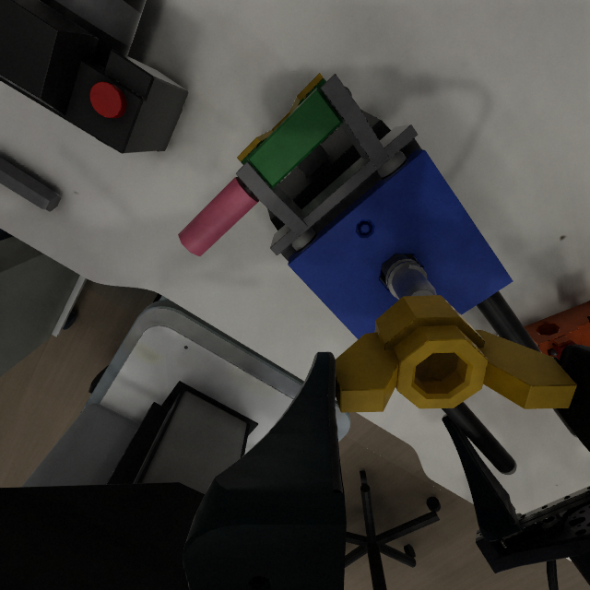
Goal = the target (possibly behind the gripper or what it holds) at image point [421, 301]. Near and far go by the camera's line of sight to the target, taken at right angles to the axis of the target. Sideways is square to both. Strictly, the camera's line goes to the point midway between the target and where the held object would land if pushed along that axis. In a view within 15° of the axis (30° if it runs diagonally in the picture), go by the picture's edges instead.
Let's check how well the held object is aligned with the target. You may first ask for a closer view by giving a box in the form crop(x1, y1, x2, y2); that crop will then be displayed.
crop(340, 250, 520, 430)
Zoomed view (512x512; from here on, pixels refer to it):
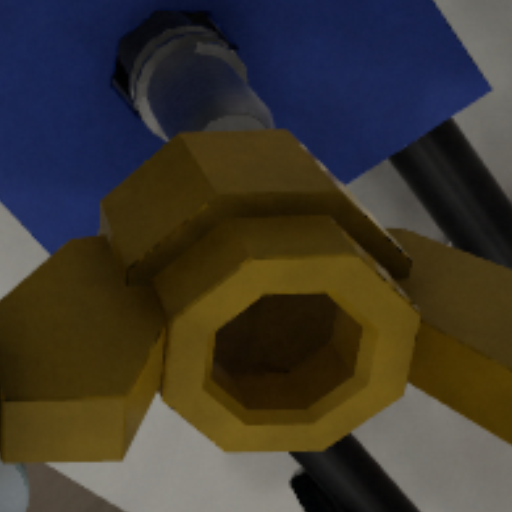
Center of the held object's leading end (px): (218, 238)
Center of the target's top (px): (232, 146)
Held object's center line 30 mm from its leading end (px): (299, 377)
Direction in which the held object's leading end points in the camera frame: [0.03, -0.41, 0.91]
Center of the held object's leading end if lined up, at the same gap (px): (284, 217)
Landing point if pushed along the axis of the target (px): (175, 165)
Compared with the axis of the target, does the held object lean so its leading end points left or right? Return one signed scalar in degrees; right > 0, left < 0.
0.2
